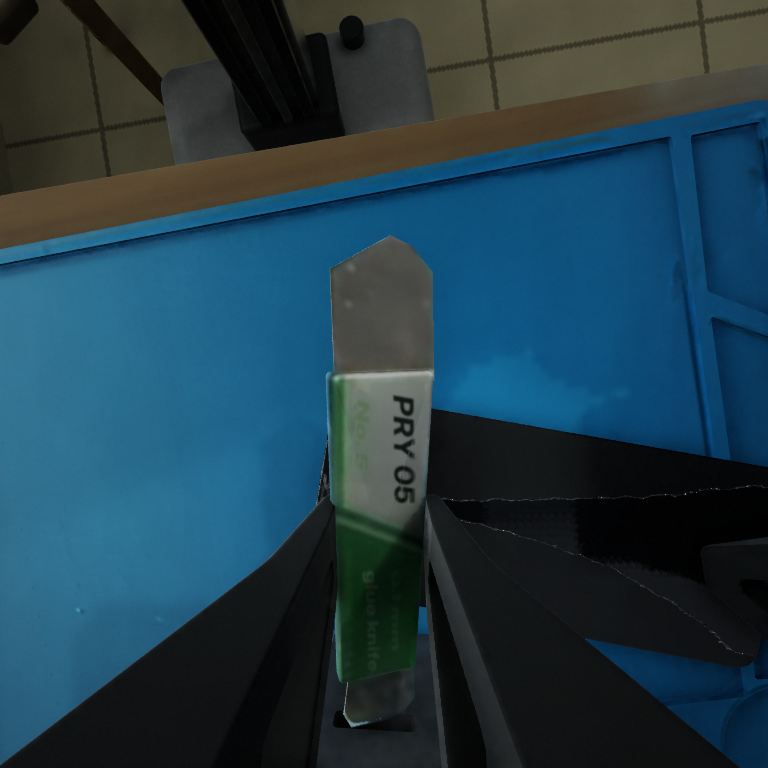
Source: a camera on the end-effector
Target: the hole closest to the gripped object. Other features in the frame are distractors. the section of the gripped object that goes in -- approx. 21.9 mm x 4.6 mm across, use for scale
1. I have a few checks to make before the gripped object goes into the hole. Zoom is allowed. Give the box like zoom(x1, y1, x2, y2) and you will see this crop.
zoom(250, 360, 640, 750)
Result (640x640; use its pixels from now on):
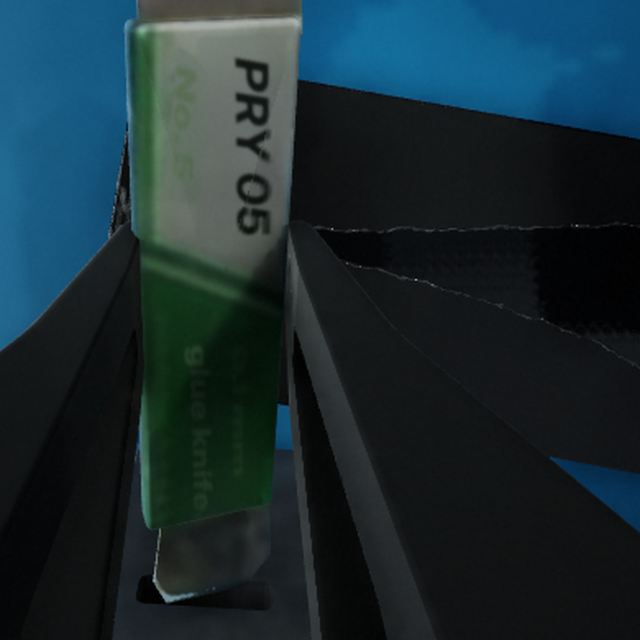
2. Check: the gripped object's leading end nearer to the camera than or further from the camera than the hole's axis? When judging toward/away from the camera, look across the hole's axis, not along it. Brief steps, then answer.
Leading end at (209, 595), hole at (207, 592)
Gap along the axis ≈ 1.0 mm
Pushed straight in, it lands at (209, 600)
Its miss has a component of 8.3 px nearer to the camera
Scale that way ≈ 4.55 px/mm
Offset = 8.3 / 4.55 = 1.8 mm
Answer: Nearer
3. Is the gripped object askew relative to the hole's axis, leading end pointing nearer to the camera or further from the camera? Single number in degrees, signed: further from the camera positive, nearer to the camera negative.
14
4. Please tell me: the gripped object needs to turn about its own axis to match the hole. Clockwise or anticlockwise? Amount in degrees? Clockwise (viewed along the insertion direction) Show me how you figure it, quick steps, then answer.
Across its leading end, its midline runs from (166, 608) to (250, 582)
Matched to the hole, that would run from (165, 591) to (253, 598)
So it's rolled about 22° anticlockwise
Answer: Clockwise, 22°
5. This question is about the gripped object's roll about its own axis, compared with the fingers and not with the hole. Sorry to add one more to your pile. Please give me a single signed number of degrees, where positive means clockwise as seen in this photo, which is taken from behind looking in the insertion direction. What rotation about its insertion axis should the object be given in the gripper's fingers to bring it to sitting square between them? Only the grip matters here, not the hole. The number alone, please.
19
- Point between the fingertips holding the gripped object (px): (216, 254)
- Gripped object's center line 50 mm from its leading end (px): (214, 343)
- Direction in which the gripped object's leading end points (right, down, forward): [-0.02, 0.96, 0.30]
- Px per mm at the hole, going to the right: 5.9
